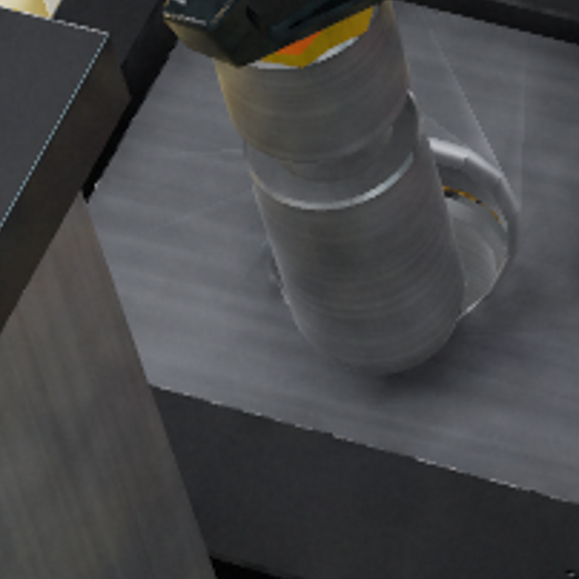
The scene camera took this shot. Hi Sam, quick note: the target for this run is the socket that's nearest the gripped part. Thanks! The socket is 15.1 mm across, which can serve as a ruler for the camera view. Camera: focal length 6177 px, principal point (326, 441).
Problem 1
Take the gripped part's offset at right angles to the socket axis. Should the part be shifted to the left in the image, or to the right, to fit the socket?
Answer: It should be shifted to the right.

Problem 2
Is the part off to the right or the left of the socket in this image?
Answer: The left

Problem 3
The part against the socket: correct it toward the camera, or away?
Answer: away

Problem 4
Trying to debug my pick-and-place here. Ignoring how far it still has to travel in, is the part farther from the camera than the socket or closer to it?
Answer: Closer

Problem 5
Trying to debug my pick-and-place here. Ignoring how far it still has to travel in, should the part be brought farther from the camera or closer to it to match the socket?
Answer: Farther
